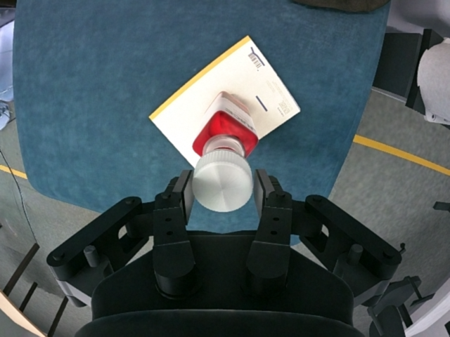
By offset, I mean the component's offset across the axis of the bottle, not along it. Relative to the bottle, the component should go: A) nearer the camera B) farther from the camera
B
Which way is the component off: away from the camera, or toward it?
toward
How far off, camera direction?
8.6 mm too close to the camera.
